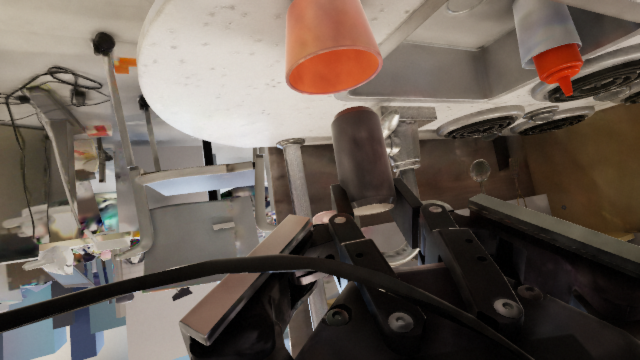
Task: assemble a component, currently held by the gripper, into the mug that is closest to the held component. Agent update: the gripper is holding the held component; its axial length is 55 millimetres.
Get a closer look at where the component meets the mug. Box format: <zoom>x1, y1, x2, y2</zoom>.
<zoom>210, 30, 460, 280</zoom>
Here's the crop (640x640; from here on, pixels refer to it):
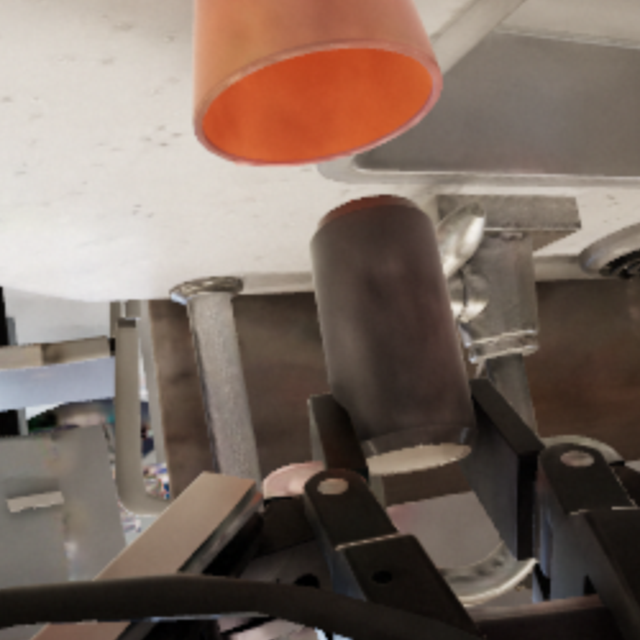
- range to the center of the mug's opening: 19.1 cm
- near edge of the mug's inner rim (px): (304, 55)
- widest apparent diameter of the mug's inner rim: 233 px
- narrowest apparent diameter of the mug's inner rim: 106 px
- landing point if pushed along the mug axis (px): (347, 110)
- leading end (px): (367, 223)
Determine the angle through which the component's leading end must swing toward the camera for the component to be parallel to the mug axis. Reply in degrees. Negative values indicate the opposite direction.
11.3
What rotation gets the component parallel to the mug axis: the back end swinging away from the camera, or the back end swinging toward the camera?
away
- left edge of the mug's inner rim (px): (206, 139)
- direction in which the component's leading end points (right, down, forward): [-0.13, -0.94, 0.32]
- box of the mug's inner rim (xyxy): [203, 49, 432, 164]
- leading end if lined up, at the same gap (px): (337, 228)
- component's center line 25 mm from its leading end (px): (387, 325)
